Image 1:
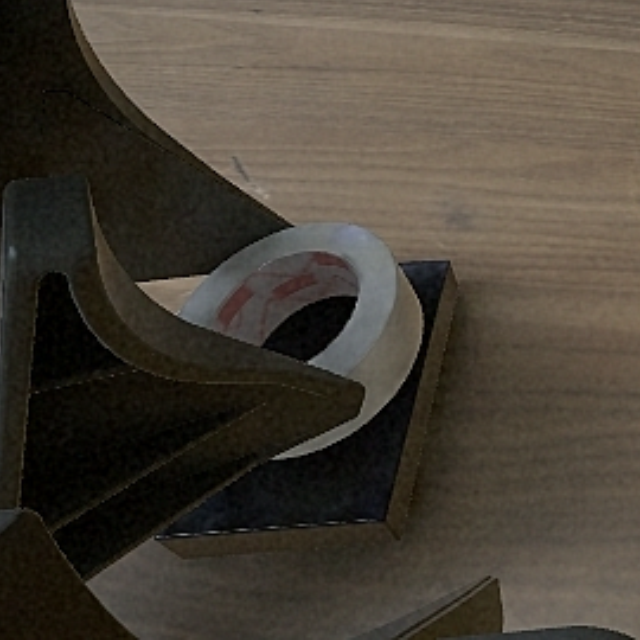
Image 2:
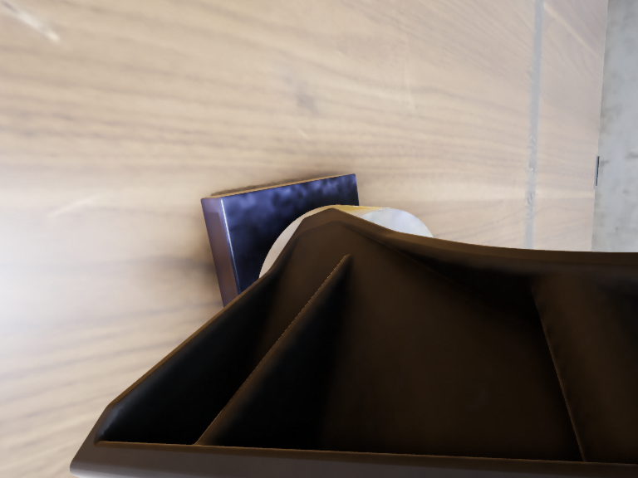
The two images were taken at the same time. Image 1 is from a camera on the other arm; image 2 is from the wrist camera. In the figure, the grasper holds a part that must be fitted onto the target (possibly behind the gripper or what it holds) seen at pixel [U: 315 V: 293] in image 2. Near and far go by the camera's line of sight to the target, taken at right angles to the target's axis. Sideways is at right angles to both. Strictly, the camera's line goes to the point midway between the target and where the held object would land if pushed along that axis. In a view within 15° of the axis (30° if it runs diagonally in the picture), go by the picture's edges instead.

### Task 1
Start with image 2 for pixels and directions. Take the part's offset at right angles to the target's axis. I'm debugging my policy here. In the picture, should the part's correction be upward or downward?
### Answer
Downward

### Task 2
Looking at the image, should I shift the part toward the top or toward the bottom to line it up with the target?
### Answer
Shift it toward the bottom of the image.

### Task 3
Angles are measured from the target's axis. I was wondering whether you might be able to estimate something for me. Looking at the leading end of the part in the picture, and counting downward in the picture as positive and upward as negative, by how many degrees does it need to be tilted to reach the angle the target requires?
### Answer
+3°

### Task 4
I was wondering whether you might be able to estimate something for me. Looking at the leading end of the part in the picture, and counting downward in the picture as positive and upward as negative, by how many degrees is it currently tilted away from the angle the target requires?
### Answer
-3°
